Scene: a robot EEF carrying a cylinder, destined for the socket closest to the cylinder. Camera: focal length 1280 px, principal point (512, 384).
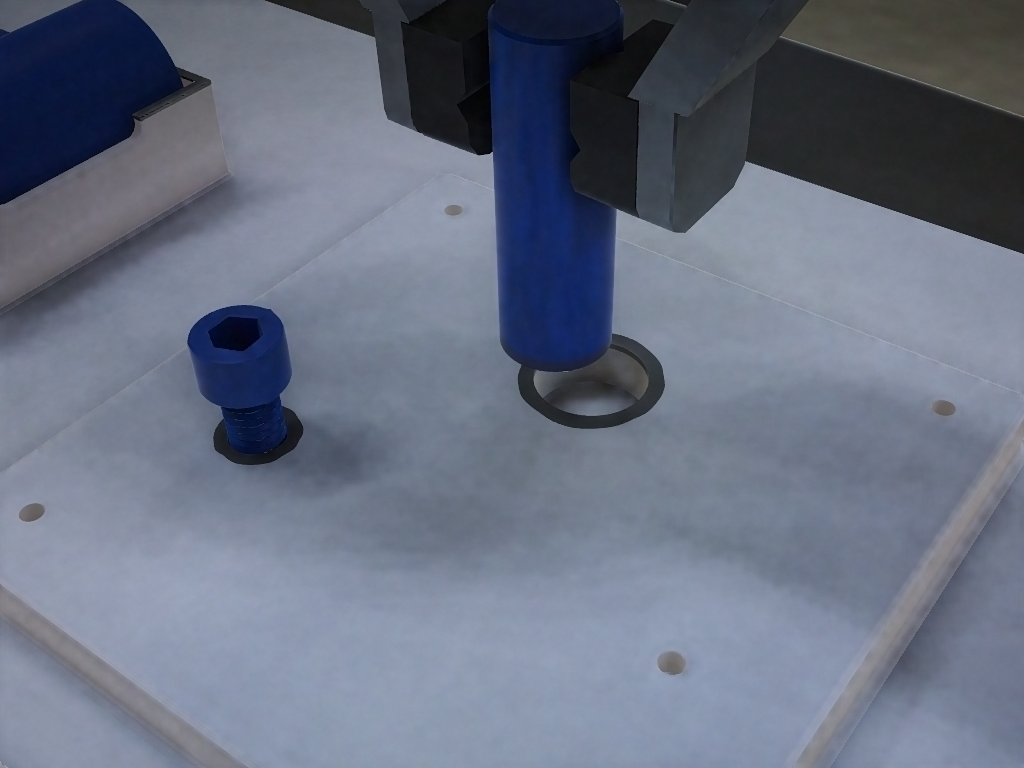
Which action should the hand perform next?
Shift the cylinder 5 mm right and 1 mm to the far side. Then push it straight in.
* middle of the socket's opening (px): (590, 377)
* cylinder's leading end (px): (555, 338)
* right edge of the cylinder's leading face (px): (612, 338)
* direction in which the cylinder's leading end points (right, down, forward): [0.02, 0.75, 0.66]
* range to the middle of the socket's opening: 19.1 cm
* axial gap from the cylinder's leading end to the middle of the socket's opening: 8 mm
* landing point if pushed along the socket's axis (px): (555, 381)
